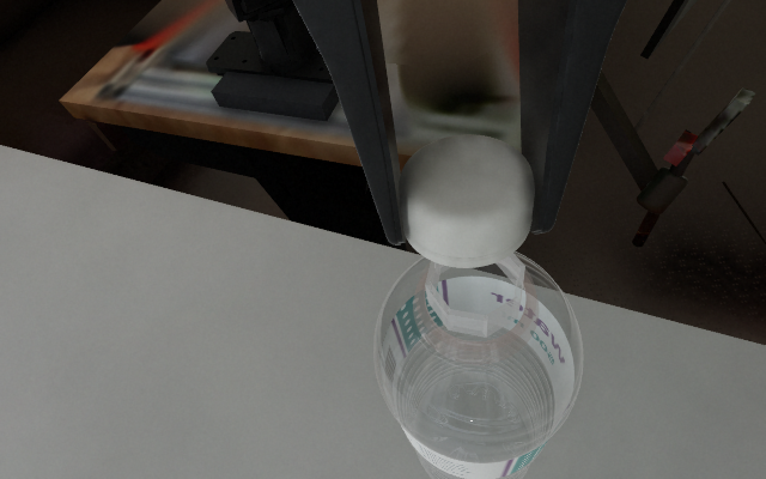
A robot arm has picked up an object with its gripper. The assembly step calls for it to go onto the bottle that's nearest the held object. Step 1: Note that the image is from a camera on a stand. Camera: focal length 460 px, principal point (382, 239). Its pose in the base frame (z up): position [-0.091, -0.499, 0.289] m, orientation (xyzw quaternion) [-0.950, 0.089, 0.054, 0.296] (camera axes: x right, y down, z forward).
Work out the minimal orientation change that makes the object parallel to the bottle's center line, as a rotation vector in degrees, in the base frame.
[4, -1, 0]
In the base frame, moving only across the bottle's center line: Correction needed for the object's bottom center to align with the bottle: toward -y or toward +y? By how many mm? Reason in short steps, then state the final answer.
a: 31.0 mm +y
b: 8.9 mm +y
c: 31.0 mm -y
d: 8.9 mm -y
Move to the right ≈ 2.1 mm, along [0.97, -0.24, 0.00]
Move away from the viewer ≈ -8.7 mm, along [0.24, 0.97, 0.00]
y: 2.1 × -0.24 + -8.7 × 0.97 = -8.9 mm
Final answer: d
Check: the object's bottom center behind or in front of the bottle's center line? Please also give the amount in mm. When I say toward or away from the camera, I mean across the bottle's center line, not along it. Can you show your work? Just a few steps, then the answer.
Bottom at (464, 215), bottle at (474, 275)
Gap along the axis ≈ 11.7 mm
Pushed straight on, it lands at (465, 243)
Its miss has a component of 31.3 px away from the viewer
Scale that way ≈ 3.61 px/mm
Offset = 31.3 / 3.61 = 8.7 mm
Final answer: 8.7 mm behind
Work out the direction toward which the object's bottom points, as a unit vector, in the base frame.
[-0.02, -0.06, -1.00]
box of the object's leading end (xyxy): [401, 169, 531, 268]
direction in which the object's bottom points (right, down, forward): [0.14, 0.61, 0.78]
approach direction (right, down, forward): [0.16, 0.55, 0.82]
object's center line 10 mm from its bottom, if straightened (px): (464, 185)
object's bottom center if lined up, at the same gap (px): (474, 248)
